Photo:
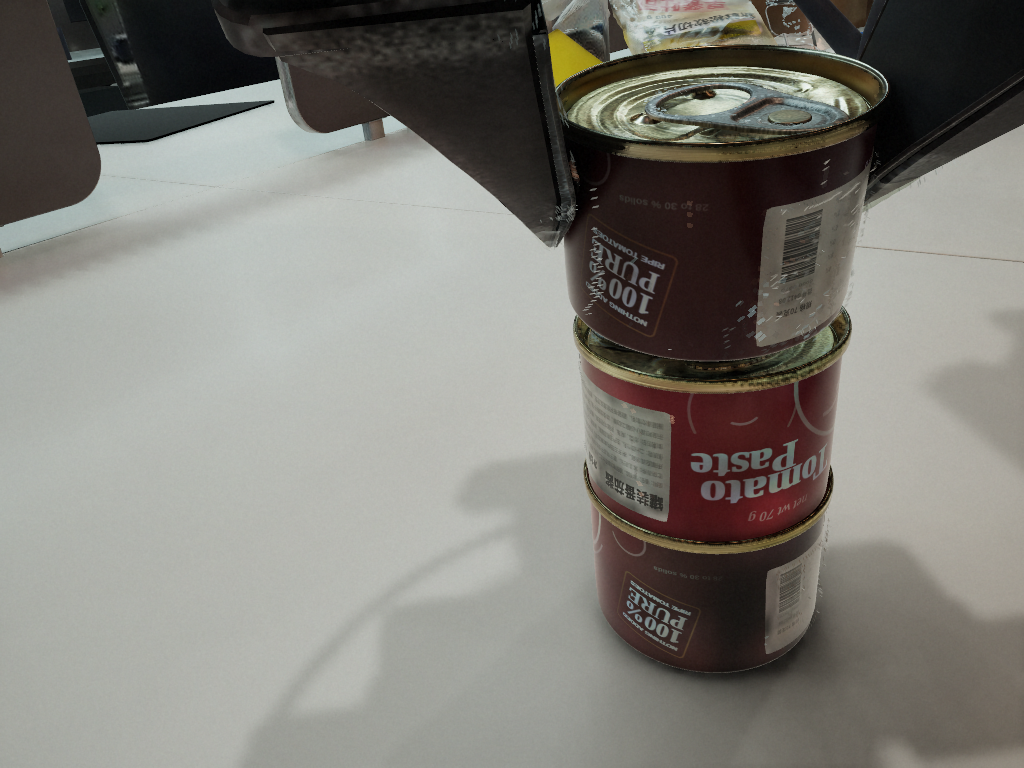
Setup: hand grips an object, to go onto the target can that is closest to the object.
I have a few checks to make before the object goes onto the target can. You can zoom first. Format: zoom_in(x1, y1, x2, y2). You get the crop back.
zoom_in(450, 30, 1020, 600)
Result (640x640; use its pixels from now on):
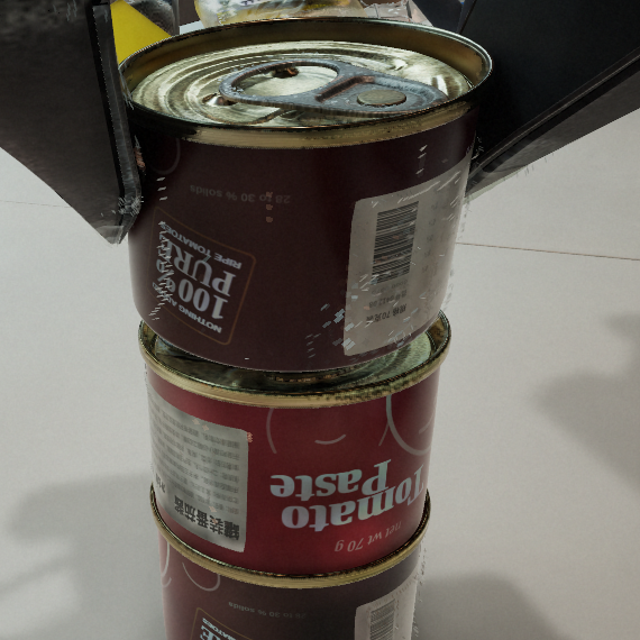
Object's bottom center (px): (284, 294)
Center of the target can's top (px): (288, 321)
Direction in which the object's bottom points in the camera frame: [0.10, 0.80, 0.59]
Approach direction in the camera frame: [0.10, 0.88, 0.47]
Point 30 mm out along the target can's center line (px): (291, 153)
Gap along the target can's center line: 6.5 mm
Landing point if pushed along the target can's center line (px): (284, 328)
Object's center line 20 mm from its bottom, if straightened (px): (286, 179)

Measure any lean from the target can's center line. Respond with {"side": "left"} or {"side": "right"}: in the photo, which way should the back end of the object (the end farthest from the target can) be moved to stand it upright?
{"side": "left"}

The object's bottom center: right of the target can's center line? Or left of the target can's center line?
Left

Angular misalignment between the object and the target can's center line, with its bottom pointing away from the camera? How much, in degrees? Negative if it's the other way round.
7.9

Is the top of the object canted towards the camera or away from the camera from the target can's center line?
Towards

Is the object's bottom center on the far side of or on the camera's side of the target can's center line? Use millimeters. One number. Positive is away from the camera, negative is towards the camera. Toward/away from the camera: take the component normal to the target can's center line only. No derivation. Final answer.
-2.9

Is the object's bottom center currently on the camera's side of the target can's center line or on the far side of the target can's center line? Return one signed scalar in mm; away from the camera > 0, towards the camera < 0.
-2.9
